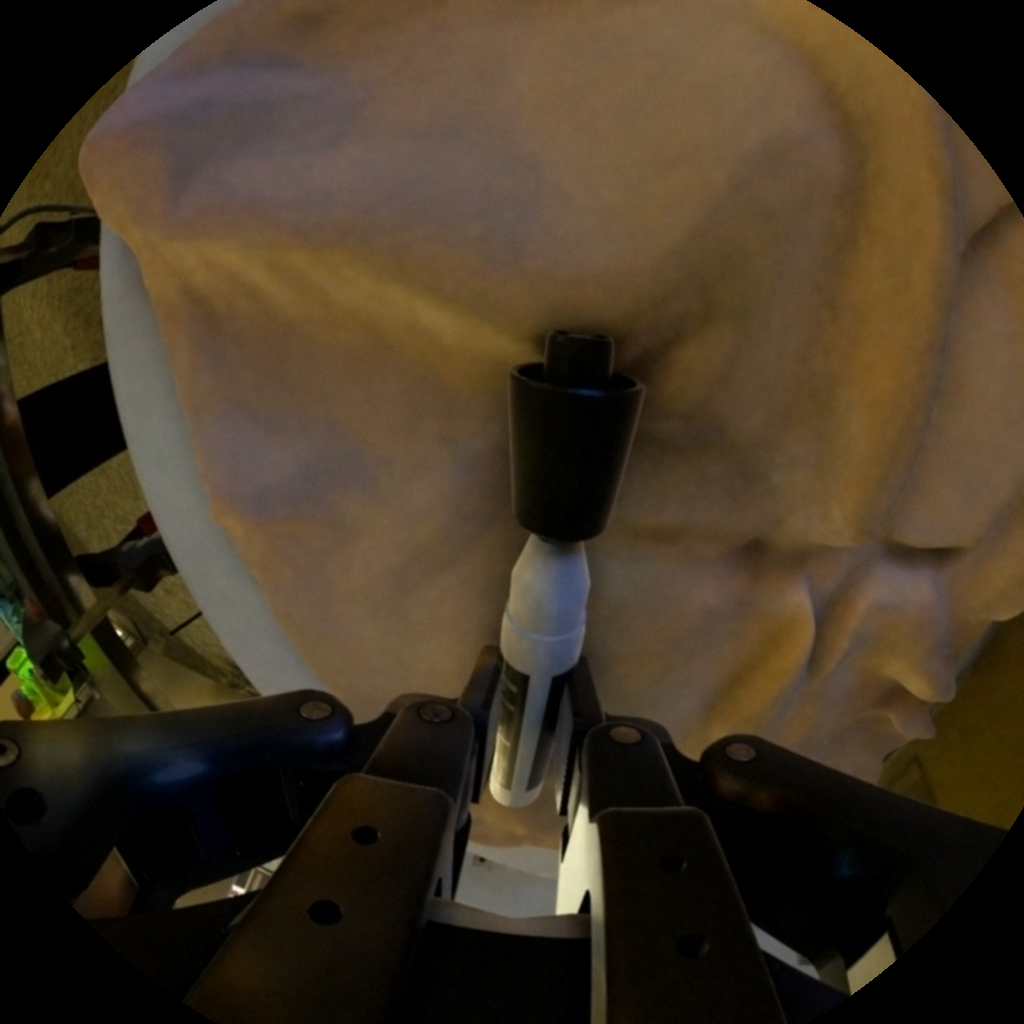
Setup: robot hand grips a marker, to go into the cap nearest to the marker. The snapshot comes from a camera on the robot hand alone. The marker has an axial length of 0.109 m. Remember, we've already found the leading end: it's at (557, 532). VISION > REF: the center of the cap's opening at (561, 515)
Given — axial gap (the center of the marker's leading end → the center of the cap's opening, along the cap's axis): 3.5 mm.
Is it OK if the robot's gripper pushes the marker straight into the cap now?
Yes. It's lined up and straight, so push it straight in.
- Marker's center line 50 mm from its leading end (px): (531, 701)
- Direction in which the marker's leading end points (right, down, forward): [0.06, -0.86, -0.50]
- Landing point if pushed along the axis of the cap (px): (560, 514)
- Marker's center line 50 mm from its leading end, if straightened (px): (533, 698)
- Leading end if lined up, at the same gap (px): (558, 532)
